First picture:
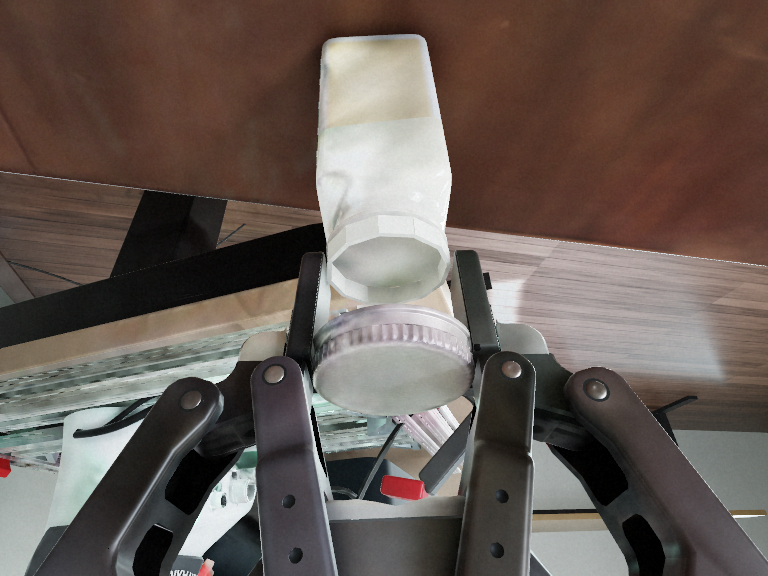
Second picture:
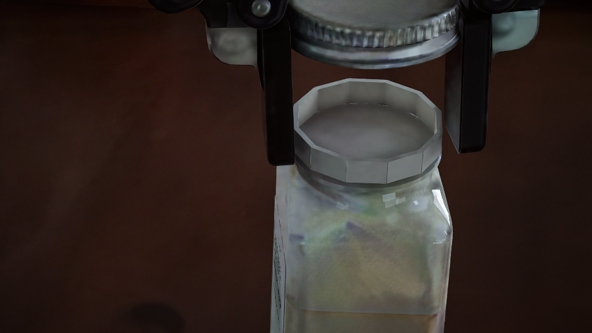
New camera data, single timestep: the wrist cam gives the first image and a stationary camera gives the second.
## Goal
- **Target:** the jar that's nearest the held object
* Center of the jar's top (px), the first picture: x=388, y=273
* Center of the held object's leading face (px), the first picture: x=391, y=350
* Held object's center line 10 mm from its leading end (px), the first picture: x=393, y=383
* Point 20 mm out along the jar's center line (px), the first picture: x=391, y=331
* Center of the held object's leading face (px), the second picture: x=371, y=29
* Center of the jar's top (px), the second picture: x=367, y=118
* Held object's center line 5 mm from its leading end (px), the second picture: x=371, y=11
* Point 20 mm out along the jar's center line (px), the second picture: x=371, y=50
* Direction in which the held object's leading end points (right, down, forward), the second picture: [0.00, 0.87, 0.50]
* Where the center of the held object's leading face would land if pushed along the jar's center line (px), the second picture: x=366, y=118
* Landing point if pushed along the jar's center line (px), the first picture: x=387, y=273
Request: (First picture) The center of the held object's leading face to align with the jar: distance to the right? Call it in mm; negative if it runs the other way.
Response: 0
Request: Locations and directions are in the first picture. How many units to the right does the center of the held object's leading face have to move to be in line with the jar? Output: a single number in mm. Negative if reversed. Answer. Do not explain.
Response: 0
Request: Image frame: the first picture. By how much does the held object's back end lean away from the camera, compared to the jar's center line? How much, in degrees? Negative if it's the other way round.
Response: -5
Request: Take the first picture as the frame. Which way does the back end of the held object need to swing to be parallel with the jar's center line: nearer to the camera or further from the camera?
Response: Further
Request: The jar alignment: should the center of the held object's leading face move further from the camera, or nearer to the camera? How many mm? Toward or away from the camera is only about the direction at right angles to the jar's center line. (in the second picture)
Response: 0 mm
